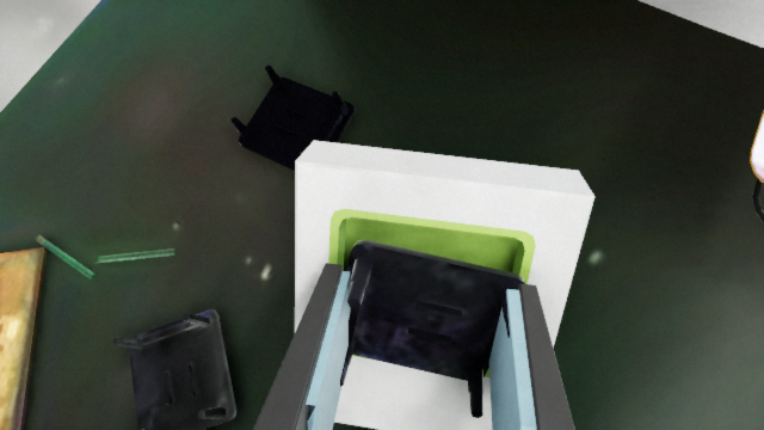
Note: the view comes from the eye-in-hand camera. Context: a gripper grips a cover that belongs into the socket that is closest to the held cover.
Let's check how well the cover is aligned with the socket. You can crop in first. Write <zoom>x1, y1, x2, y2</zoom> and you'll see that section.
<zoom>270, 80, 620, 430</zoom>
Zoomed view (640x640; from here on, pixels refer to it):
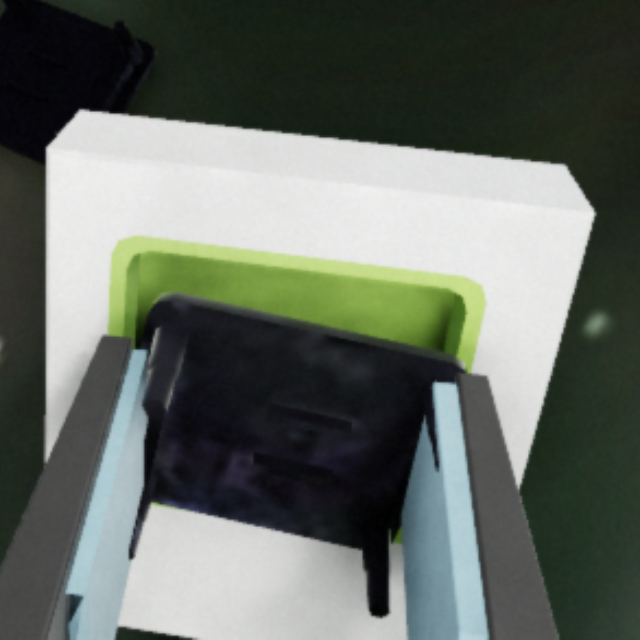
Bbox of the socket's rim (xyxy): [116, 247, 471, 535]
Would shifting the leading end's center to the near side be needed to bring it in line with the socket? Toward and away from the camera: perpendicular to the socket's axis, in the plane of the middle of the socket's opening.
Yes
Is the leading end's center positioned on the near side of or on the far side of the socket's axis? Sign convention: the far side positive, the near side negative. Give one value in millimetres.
+0.8
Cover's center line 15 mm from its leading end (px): [275, 501]
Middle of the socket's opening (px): [279, 398]
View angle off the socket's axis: 34°
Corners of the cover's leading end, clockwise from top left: [154, 284], [473, 356], [387, 542], [115, 481]
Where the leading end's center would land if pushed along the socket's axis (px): [282, 403]
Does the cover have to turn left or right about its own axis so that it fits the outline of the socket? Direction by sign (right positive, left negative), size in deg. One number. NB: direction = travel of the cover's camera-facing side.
-8
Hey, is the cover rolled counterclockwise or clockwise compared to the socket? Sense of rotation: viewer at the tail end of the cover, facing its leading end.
Clockwise
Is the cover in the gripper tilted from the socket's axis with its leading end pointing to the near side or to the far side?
Near side
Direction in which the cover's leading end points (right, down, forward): [0.11, -0.54, 0.84]
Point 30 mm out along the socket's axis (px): [264, 535]
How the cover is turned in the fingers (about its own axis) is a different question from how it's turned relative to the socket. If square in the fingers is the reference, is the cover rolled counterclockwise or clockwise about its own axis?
Clockwise
